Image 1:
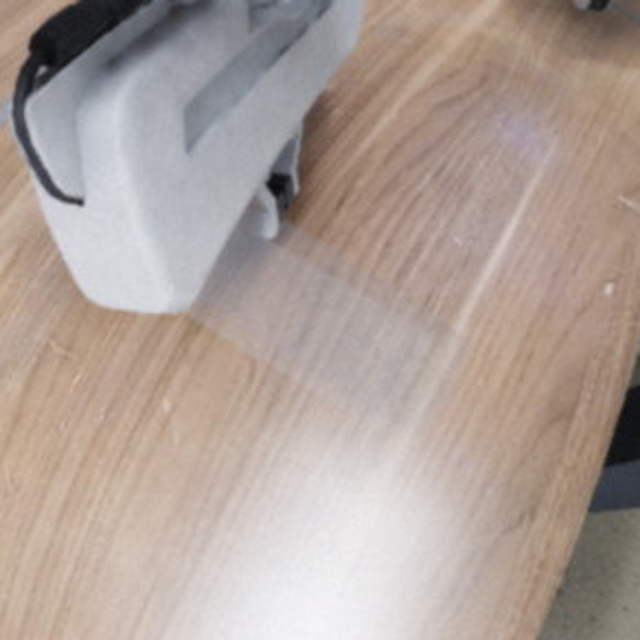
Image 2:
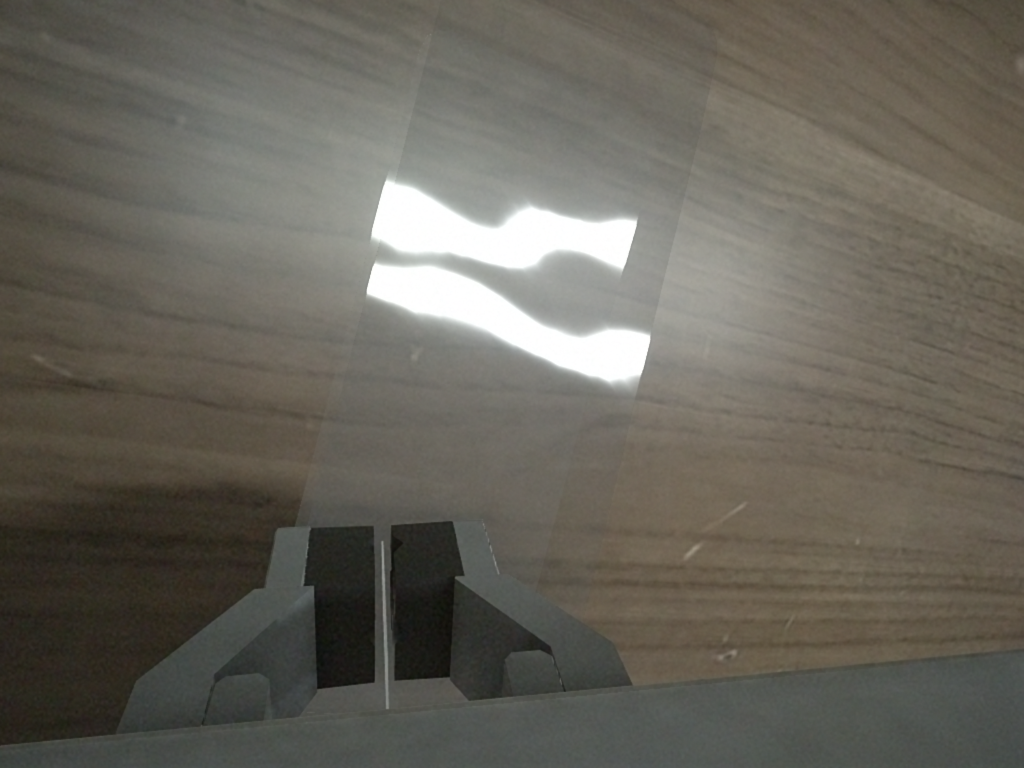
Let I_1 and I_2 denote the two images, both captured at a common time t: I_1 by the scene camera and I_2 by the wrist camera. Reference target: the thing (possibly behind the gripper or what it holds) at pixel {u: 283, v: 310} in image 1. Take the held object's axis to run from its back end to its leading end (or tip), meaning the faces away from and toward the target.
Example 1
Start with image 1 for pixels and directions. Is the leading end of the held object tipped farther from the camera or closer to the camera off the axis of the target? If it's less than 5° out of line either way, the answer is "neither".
neither
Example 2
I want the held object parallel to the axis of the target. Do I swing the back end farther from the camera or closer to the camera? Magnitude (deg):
Farther, 1.2°
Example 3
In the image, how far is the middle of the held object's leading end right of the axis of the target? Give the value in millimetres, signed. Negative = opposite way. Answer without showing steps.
17.6
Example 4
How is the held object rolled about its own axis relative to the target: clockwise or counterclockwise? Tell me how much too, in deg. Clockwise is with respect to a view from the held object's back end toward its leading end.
Clockwise, 0.7°
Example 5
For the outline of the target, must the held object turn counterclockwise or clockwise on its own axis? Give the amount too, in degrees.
Counterclockwise, 0.7°
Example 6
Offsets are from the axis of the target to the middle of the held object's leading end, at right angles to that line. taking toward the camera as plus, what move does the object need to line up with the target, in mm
-5.6 mm
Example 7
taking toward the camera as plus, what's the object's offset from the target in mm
+5.6 mm
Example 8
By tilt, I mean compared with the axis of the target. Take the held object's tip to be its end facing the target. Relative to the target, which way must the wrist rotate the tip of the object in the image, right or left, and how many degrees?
Right, 4.2 degrees
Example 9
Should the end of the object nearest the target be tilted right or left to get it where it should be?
right
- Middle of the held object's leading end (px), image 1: (319,306)
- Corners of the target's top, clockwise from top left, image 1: (206,204), (437,336), (380,438), (135,290)
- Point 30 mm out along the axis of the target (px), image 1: (284,284)
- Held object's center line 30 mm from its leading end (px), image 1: (329,279)
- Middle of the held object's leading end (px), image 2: (515,333)
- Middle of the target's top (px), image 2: (472,408)
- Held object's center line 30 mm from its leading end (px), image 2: (589,330)
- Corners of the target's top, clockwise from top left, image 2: (423,16), (672,129), (511,734), (242,727)
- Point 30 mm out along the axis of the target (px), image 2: (525,434)
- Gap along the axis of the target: 21.1 mm
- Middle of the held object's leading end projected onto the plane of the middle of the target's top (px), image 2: (478,327)
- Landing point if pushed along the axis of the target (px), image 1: (316,322)
